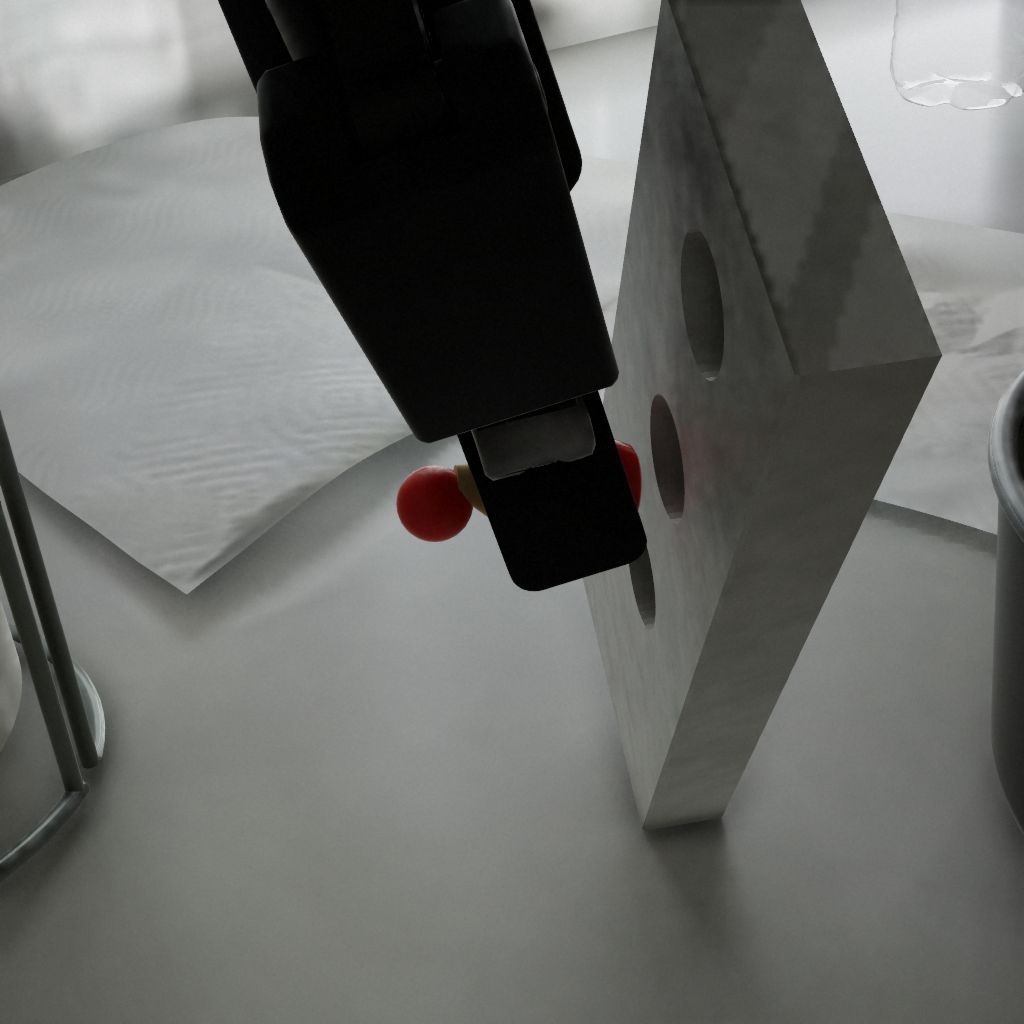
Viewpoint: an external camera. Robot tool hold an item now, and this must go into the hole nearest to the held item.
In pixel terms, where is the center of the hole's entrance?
(666, 458)
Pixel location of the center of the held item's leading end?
(632, 483)
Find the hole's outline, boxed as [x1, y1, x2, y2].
[650, 393, 684, 523]
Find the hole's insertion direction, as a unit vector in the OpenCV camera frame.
[0.98, -0.15, 0.11]
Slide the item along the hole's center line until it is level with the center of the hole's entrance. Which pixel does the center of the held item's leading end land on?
(667, 478)
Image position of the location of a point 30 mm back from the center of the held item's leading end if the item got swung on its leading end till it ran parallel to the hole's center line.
(448, 511)
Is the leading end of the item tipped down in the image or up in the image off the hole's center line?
Down
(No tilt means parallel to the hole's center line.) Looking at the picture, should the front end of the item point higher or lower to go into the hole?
higher
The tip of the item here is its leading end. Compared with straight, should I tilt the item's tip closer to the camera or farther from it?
Closer to the camera.
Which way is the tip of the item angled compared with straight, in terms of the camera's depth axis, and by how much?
Away from the camera, 4°
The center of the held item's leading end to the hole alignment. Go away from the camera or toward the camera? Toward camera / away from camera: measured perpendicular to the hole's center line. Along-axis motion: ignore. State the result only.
Toward
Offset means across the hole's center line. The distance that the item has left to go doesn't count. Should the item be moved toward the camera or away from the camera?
toward the camera
